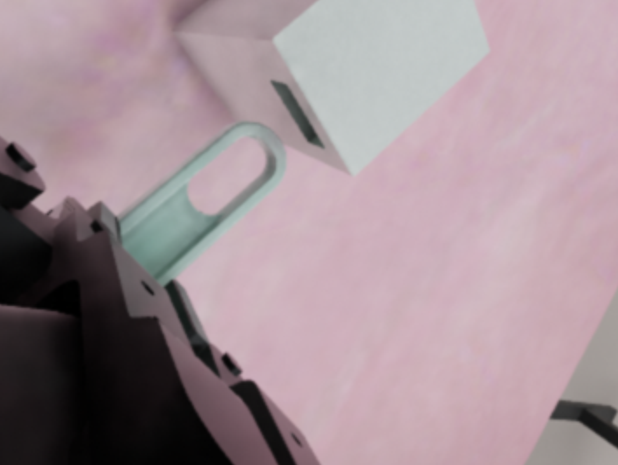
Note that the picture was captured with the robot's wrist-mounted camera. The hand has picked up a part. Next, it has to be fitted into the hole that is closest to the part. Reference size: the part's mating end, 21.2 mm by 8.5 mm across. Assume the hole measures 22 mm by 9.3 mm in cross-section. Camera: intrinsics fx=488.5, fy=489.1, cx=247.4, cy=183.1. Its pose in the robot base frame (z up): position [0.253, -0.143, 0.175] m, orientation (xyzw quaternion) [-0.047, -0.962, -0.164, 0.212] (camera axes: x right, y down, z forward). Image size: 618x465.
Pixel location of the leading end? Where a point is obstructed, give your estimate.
(274, 136)
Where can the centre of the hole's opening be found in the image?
(298, 115)
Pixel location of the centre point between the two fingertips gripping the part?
(112, 279)
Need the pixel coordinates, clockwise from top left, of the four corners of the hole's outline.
(268, 79), (286, 83), (326, 149), (307, 142)
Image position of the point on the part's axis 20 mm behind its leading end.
(219, 183)
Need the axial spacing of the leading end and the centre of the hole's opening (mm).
6.8
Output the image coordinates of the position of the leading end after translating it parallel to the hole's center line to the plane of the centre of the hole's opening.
(292, 120)
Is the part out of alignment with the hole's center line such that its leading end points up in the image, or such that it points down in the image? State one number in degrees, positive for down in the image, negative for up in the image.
0
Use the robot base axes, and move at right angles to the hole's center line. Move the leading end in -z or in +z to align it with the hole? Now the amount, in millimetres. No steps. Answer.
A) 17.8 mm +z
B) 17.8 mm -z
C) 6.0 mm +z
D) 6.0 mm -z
C
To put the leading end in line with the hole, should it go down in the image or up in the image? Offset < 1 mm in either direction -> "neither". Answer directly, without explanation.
neither
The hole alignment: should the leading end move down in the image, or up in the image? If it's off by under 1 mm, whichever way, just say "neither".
neither
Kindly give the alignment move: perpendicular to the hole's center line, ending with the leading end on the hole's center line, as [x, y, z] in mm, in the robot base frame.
[1.8, -2.7, 6.0]
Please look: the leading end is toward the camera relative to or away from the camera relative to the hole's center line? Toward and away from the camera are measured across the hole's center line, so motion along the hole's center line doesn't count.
Away
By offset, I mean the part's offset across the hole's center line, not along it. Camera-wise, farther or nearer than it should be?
Farther
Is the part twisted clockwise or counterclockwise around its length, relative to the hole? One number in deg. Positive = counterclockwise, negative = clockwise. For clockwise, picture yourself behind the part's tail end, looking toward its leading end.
12
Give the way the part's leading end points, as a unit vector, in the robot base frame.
[-0.83, -0.56, 0.02]
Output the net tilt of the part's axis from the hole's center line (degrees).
1
